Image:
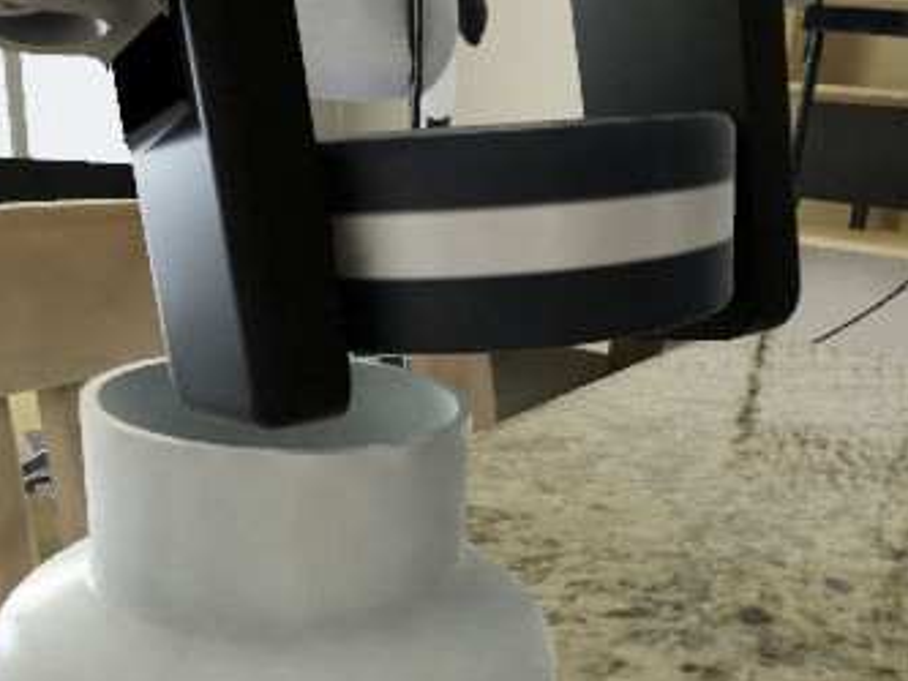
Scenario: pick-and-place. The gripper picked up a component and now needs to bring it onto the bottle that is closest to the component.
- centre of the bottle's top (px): [283, 395]
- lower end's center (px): [497, 306]
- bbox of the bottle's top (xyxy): [79, 351, 471, 454]
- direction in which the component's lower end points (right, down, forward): [0.06, 0.92, 0.39]
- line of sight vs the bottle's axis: 75°
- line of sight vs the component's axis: 80°
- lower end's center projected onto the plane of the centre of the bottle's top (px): [490, 391]
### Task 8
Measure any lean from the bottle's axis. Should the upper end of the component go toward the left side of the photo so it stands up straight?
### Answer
No
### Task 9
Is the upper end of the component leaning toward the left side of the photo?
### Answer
Yes
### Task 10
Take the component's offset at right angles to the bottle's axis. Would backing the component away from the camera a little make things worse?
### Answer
Yes
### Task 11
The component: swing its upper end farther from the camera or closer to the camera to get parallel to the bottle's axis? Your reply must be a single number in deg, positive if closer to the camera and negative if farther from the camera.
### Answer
1
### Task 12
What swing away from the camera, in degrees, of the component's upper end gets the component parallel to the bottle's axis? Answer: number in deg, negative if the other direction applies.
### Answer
-1
